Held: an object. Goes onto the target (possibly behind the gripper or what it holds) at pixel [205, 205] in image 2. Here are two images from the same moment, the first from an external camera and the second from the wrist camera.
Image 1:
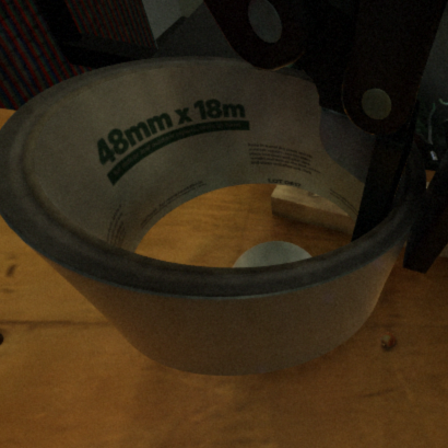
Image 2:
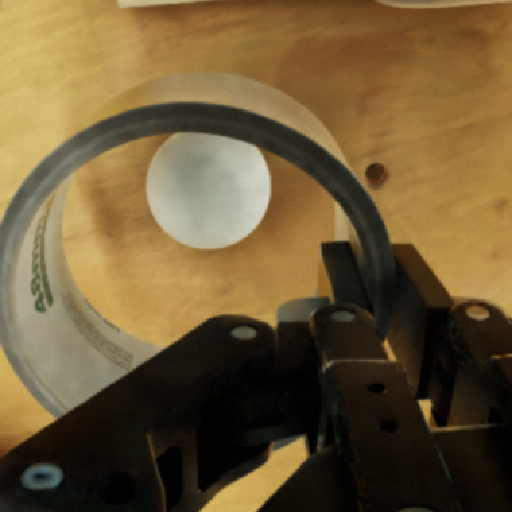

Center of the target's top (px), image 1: (275, 259)
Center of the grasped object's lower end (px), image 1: (263, 251)
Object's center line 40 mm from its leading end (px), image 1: (254, 162)
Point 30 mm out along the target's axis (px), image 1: (271, 206)
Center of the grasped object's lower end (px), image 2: (195, 229)
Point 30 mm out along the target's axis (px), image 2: (199, 241)
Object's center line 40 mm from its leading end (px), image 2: (185, 288)
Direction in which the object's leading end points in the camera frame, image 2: [0.01, -0.29, 0.96]
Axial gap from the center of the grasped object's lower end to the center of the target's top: 9 mm
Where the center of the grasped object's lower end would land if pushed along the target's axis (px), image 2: (197, 218)
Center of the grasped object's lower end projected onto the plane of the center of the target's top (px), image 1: (265, 266)
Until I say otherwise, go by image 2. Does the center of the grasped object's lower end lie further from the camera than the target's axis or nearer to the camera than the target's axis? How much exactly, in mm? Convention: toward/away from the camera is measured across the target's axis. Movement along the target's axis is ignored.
Further, 4 mm
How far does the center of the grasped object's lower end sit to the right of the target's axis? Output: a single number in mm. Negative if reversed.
-2
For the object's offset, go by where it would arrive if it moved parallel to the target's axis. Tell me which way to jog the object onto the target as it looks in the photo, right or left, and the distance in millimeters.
Right, 2 millimeters
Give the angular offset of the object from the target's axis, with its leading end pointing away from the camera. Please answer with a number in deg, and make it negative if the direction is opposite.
-0.1
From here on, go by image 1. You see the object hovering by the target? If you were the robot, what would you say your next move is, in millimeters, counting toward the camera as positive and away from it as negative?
-3 mm
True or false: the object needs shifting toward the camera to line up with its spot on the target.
False
